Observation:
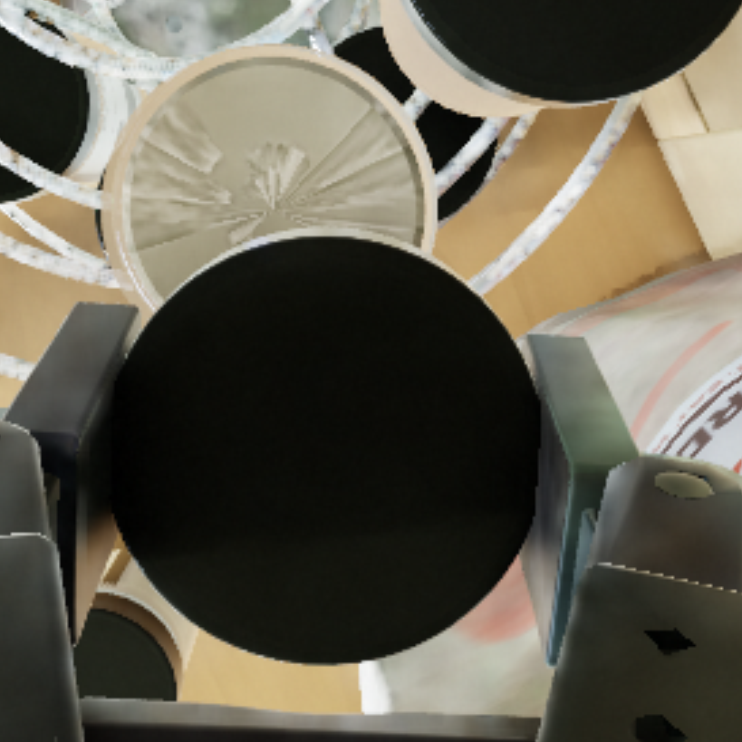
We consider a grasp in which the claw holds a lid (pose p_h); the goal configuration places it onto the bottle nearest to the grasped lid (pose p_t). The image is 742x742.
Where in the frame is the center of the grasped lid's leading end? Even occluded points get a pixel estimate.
(327, 431)
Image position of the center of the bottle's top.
(273, 211)
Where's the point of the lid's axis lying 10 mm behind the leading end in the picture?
(326, 453)
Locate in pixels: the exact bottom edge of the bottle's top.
(275, 354)
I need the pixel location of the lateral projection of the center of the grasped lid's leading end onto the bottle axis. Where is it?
(257, 222)
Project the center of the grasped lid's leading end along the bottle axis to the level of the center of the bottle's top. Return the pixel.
(332, 386)
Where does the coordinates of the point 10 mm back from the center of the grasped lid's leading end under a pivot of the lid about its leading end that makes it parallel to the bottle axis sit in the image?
(325, 452)
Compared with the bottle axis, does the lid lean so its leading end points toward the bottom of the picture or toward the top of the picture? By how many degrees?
up, 1°
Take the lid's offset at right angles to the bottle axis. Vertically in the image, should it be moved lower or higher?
Higher
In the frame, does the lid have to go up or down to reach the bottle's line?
It has to go up in the frame.
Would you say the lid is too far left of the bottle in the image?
No
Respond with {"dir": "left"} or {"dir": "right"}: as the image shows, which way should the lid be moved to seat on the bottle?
{"dir": "left"}
